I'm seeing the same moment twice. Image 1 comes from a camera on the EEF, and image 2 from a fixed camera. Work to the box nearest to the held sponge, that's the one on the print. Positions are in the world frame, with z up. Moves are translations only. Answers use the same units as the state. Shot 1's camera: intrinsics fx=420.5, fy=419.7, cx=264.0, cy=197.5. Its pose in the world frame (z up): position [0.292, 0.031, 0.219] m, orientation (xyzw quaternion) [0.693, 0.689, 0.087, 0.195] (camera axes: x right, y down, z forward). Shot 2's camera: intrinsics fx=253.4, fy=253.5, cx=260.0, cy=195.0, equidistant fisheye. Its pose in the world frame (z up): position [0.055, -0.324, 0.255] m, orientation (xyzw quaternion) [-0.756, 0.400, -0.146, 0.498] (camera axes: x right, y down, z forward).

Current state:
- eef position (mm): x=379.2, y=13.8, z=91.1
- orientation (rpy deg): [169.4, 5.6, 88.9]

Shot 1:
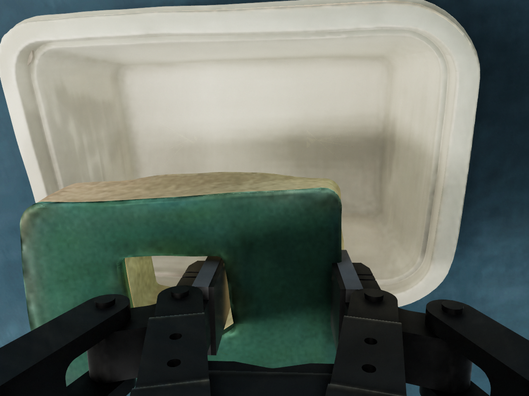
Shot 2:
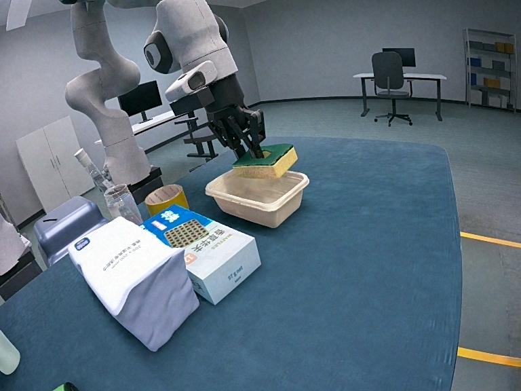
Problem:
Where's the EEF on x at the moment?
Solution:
379.2
